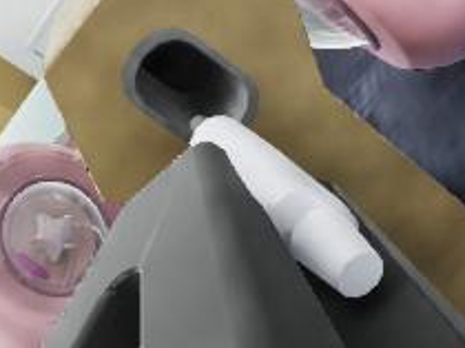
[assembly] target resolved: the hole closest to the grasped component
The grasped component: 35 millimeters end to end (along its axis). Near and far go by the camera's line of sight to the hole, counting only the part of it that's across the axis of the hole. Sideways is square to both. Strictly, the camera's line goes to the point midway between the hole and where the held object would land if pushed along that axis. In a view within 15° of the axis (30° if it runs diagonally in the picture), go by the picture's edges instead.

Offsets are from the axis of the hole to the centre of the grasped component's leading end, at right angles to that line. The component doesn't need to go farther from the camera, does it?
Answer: No, it doesn't.
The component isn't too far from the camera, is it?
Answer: Yes, it is.
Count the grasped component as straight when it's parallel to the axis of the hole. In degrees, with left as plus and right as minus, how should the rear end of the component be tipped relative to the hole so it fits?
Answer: +8°
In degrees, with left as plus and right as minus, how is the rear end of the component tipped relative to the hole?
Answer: -8°
